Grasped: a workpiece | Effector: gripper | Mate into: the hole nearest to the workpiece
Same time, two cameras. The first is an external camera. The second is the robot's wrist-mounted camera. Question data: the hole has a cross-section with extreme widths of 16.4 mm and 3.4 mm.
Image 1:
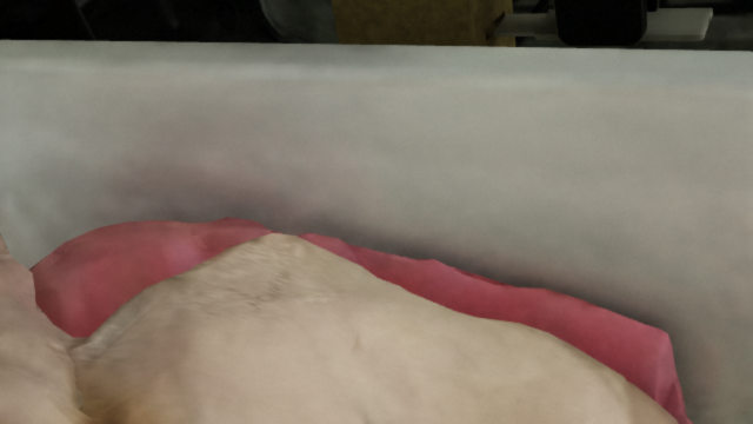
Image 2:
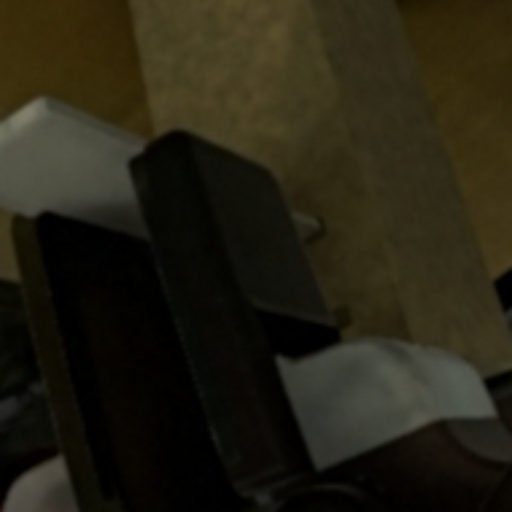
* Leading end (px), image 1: (500, 25)
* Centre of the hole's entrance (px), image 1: (495, 25)
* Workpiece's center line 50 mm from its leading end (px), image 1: (684, 24)
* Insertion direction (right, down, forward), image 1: [-0.89, -0.08, 0.45]
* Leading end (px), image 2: (283, 245)
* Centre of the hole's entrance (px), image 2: (273, 247)
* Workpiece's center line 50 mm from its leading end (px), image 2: (29, 155)
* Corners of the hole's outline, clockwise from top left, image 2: (221, 256), (322, 214), (328, 237), (226, 278)
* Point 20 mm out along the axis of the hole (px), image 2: (191, 220)
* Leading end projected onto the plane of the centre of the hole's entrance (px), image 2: (292, 247)
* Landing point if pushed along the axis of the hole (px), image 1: (492, 25)
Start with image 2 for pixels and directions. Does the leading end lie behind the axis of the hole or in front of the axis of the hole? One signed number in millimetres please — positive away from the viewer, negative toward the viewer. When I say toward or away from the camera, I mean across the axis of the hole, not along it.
-2.8
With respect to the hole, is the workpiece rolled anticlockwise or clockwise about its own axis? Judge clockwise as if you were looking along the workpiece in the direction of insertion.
Anticlockwise
